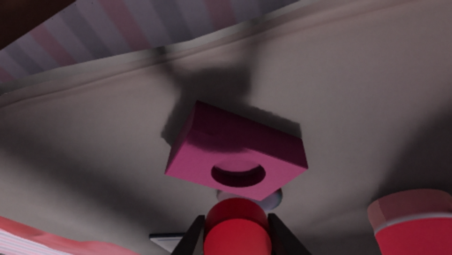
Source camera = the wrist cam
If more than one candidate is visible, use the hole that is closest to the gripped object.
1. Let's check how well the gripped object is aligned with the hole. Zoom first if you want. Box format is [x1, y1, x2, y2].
[140, 65, 330, 255]
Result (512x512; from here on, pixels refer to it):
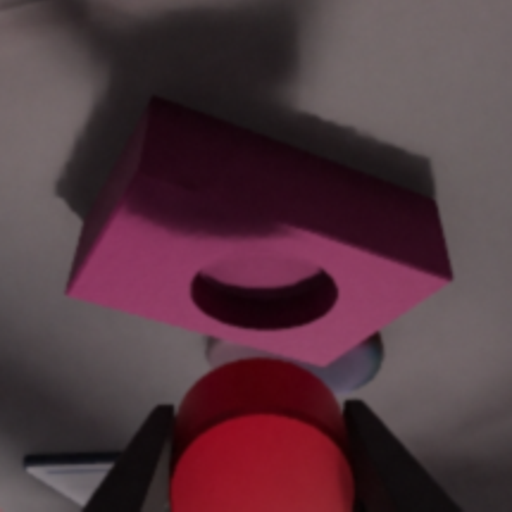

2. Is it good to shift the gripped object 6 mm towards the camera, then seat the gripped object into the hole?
No. That move goes the wrong way. Swing the gripped object's tail end 3° left and 34° away from the camera, pivoting on its leading end. Move the gripped object 6 mm away from the camera. Then push it straight in.
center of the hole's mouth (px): [263, 295]
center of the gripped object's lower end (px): [259, 434]
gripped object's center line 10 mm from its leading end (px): [261, 475]
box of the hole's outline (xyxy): [189, 252, 338, 330]
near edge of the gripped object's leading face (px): [257, 357]
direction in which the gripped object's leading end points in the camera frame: [0.01, -0.24, 0.97]
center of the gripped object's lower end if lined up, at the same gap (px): [260, 446]
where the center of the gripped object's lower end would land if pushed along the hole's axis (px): [262, 279]
